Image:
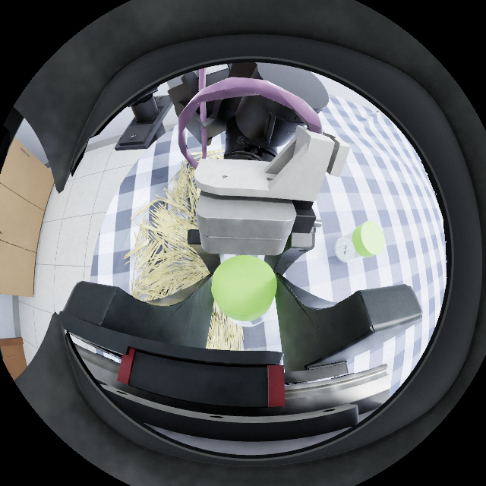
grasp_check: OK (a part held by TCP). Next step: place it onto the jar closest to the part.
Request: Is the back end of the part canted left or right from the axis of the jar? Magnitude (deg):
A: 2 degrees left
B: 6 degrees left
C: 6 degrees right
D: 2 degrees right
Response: B
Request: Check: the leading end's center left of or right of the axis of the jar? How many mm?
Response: Left, 4.4 mm
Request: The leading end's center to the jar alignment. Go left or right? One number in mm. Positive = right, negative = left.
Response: +4.4
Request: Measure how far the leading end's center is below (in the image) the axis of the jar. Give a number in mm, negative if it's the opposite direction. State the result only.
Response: -8.7
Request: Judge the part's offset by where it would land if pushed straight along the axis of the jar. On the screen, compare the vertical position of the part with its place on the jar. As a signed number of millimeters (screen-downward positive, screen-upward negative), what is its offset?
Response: -8.7 mm
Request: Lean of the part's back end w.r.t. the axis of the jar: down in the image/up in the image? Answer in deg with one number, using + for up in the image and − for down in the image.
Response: +21
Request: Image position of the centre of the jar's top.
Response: [248, 302]
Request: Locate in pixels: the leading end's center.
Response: [244, 292]
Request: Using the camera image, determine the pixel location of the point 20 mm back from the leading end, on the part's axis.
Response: [243, 283]
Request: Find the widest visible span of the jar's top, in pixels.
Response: 51 px
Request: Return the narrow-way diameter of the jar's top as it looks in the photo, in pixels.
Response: 49 px
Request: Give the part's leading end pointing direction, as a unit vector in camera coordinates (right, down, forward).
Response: [0.04, 0.58, 0.81]
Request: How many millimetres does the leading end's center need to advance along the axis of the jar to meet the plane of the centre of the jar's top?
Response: Can't tell exactly when looking along the axis: about 2 to 20 mm. A side view would help.
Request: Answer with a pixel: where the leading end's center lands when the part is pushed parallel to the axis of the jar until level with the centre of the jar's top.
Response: [243, 292]
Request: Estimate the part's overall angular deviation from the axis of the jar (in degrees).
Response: 22 degrees
